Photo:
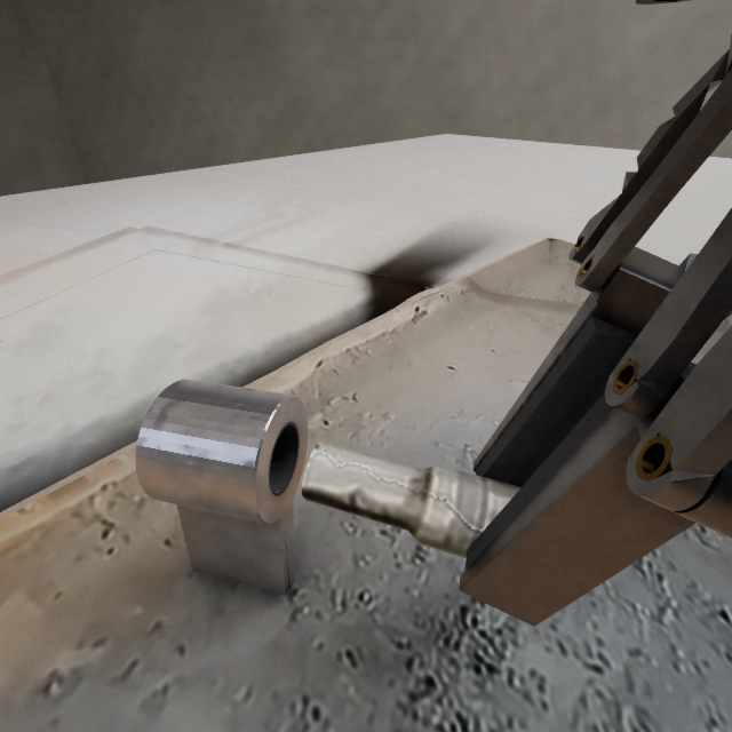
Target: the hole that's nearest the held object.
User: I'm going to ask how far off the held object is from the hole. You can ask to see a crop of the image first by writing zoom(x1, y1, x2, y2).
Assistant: zoom(210, 350, 550, 690)
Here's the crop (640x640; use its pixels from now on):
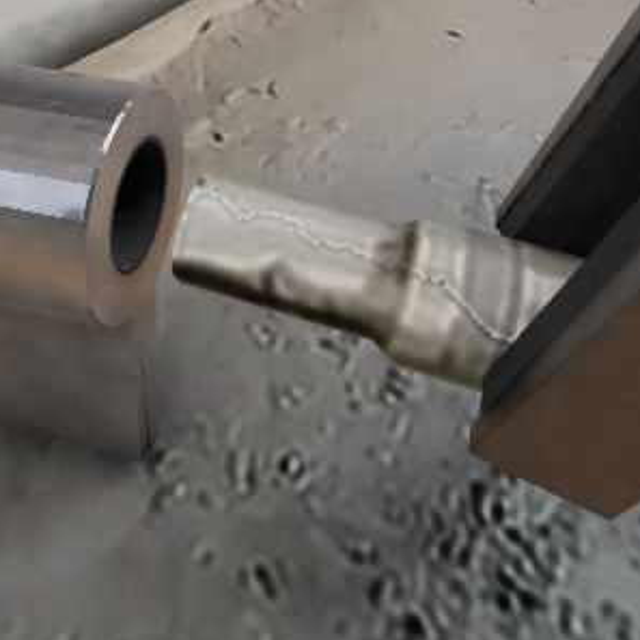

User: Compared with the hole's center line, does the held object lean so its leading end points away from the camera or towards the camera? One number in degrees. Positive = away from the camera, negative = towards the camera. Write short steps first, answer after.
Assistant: If it were straight, the held object would be seen about 73° from end-on
It's seen about 77° from end-on
Its rear end leans 77 - 73 = 4° away from the camera, so its leading end points towards the camera
Final answer: -4

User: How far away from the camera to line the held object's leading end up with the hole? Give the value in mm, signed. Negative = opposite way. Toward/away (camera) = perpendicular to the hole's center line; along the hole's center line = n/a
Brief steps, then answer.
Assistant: Leading end at [192, 225], hole at [140, 204]
Gap along the axis ≈ 8.7 mm
Pushed straight in, it lands at [141, 215]
Its miss has a component of 3.3 px away from the camera
Scale that way ≈ 2.19 px/mm
Offset = 3.3 / 2.19 = 1.5 mm
Final answer: -1.5

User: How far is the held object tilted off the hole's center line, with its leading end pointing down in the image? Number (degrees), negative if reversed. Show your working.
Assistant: Leading end at [192, 225]
50 mm back along its center line: [501, 314]
If it were straight, that would be at [509, 284]
The difference has a component of 32.4 px down in the image
At about 6.91 px/mm, that's 32.4 / 6.91 = 4.7 mm
Its rear end leans asin(4.7 / 50) = 5° that way, so its leading end points up in the image
Final answer: -5

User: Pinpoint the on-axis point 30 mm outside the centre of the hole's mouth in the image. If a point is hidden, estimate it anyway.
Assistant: [320, 237]

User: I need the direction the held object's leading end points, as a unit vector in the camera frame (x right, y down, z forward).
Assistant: [-0.96, -0.23, 0.17]
